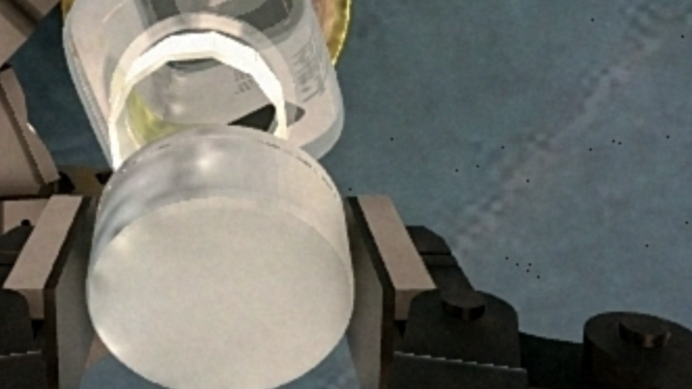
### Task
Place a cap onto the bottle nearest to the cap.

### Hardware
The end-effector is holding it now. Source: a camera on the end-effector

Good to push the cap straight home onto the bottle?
Not yet. Swing the cap's rear end 14° toward the camera, pivoting on its leading end. Shift the cap 4.9 mm left and 5.3 mm toward the camera. Then push it straight on.
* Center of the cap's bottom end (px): (220, 228)
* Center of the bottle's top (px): (197, 137)
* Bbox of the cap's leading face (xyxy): [97, 123, 344, 320]
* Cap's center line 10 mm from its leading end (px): (219, 268)
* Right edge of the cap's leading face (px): (343, 234)
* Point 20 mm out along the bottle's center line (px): (194, 176)
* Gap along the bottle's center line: 29.0 mm
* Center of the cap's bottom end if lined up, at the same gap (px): (192, 196)
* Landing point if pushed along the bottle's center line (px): (221, 164)
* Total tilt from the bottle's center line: 14°
